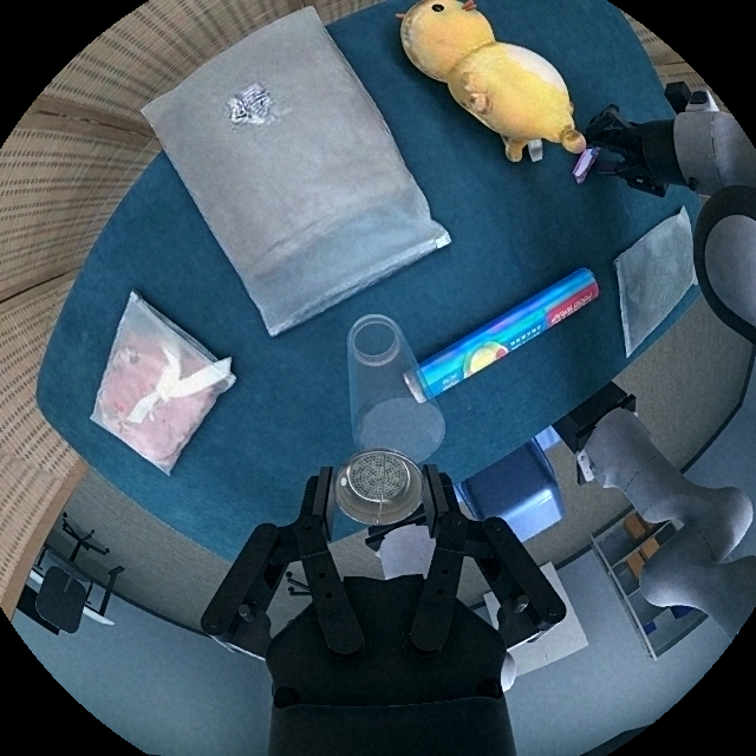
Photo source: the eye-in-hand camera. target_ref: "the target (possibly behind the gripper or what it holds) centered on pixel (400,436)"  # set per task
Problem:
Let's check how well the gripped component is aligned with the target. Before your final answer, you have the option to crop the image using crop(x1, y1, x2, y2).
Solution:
crop(200, 320, 450, 570)
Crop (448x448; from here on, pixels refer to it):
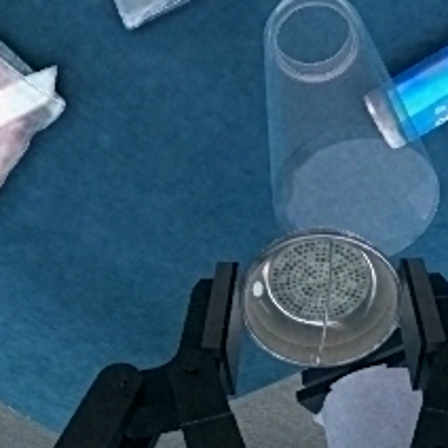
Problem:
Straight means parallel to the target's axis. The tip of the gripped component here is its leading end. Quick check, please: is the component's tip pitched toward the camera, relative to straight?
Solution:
No
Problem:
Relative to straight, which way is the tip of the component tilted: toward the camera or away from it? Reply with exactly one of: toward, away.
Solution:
away
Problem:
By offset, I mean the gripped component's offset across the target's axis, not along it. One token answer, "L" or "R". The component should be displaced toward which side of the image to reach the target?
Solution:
R
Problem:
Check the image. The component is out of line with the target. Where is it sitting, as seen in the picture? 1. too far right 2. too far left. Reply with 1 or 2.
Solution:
2
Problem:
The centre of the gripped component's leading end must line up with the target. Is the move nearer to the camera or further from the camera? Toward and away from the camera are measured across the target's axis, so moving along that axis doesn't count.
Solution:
further
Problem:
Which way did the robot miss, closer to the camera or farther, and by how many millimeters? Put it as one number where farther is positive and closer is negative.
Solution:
-6.4 mm
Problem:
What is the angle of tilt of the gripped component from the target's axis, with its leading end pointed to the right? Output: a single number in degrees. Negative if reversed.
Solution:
+1
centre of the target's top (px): [358, 208]
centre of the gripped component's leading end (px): [319, 281]
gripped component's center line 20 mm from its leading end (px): [321, 315]
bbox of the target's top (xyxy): [274, 137, 440, 266]
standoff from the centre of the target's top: 39.1 mm
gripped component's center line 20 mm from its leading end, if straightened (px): [326, 328]
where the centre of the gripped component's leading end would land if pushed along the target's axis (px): [308, 206]
